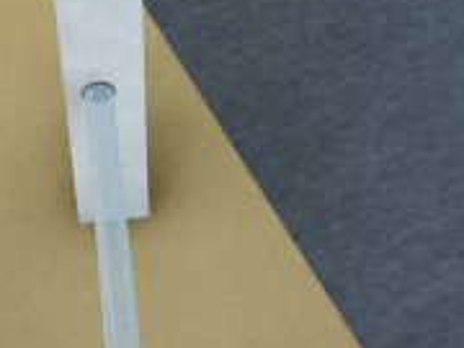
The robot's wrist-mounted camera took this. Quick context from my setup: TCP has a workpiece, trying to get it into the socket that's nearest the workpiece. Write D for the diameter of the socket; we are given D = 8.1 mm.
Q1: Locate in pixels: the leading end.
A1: x=99, y=95
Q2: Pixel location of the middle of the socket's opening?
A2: x=98, y=92
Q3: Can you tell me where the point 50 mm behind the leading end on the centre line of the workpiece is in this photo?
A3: x=118, y=299
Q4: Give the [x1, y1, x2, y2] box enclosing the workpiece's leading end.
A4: [84, 85, 113, 104]
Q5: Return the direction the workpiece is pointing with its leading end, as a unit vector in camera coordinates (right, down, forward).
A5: [-0.16, -0.70, 0.69]
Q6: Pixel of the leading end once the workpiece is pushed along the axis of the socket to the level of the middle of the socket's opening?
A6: x=98, y=82
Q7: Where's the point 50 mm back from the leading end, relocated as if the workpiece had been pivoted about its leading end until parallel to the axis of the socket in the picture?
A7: x=115, y=302
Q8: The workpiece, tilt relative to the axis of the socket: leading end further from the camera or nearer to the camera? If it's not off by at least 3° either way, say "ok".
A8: ok
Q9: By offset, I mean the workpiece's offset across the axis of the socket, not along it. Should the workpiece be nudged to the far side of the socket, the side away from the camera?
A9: Yes
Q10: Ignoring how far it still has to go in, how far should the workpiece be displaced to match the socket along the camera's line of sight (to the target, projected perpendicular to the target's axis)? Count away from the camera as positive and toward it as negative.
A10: +4 mm
